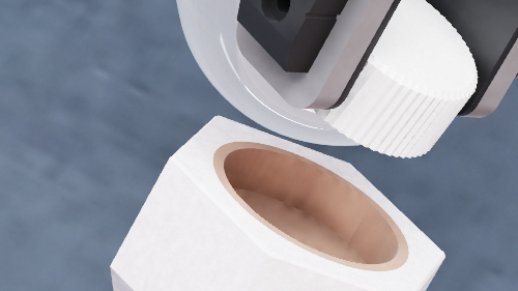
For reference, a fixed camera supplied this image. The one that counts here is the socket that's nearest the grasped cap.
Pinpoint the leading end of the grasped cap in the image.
(356, 91)
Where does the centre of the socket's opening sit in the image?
(311, 205)
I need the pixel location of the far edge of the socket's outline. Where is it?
(328, 174)
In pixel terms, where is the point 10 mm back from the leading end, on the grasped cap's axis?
(389, 47)
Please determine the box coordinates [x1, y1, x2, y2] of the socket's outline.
[223, 148, 398, 264]
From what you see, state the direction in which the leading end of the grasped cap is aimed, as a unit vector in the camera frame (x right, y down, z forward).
[-0.55, 0.70, 0.44]
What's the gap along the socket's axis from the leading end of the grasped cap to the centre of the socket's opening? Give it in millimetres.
23 mm
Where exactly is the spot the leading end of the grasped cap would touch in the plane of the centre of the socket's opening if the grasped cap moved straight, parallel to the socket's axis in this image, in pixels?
(291, 206)
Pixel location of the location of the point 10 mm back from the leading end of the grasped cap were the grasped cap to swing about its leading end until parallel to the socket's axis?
(384, 40)
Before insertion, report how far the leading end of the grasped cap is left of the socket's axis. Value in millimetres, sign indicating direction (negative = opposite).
3
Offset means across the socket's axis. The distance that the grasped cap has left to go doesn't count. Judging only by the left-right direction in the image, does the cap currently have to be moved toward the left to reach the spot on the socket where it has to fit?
No
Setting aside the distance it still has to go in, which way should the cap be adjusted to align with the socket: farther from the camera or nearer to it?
Farther
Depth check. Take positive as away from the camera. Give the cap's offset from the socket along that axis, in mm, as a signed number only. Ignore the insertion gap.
-5
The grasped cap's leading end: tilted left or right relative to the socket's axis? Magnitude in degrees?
Left, 7°
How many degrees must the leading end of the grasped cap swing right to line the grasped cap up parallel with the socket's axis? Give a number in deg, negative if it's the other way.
7
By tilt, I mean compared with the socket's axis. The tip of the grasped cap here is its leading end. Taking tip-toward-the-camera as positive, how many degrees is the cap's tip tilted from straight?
-7 degrees
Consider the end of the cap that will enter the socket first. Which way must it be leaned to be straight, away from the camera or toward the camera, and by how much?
Toward the camera, 7°
